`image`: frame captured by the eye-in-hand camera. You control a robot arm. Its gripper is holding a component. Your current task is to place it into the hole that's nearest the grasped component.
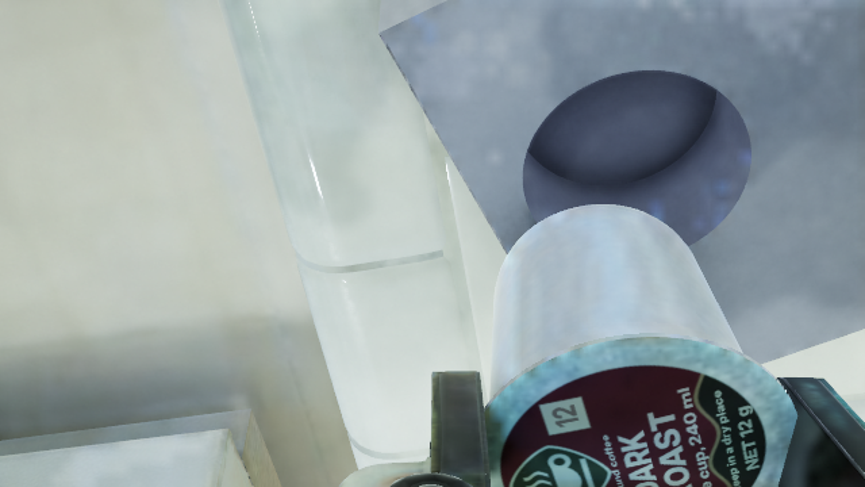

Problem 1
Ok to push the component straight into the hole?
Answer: No. Move the component 12.7 mm right and 12.7 mm towards the camera. Then guide it straight in.
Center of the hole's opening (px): [636, 172]
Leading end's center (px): [592, 277]
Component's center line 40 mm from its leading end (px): [625, 433]
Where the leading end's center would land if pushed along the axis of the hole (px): [584, 240]
